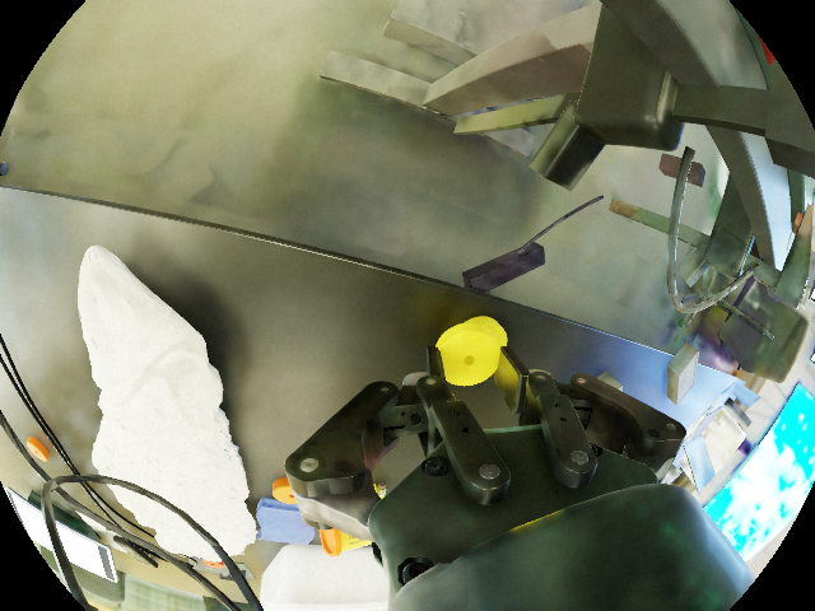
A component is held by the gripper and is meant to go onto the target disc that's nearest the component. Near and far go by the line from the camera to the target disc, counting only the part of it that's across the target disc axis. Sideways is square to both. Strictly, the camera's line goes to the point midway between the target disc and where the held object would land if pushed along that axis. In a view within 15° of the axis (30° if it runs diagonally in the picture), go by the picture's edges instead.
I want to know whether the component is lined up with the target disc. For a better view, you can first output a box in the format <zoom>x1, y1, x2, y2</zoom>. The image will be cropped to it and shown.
<zoom>360, 270, 550, 460</zoom>
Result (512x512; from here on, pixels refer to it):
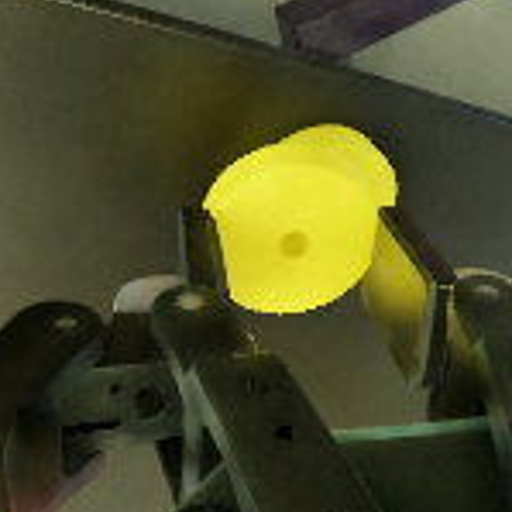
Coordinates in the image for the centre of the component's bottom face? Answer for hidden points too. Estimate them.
(285, 216)
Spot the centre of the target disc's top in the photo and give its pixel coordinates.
(329, 215)
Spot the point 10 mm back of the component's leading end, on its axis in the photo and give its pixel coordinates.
(293, 243)
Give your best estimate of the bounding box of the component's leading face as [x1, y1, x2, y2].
[199, 140, 367, 285]
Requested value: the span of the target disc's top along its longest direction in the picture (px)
157
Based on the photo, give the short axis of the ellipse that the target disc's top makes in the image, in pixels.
109
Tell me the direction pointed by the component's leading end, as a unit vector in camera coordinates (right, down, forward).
[-0.01, -0.41, 0.91]
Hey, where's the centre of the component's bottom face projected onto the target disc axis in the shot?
(342, 233)
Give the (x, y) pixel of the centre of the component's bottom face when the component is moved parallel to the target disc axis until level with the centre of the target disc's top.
(273, 198)
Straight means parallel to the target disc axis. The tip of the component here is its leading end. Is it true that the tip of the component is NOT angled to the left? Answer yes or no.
yes
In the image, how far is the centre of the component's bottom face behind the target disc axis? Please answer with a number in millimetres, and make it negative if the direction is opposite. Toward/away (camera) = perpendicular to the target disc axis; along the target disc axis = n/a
-14
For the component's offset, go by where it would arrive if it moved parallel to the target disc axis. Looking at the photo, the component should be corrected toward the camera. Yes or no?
No
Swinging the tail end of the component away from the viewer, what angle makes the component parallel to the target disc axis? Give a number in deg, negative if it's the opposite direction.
11
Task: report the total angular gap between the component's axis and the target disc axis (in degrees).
14
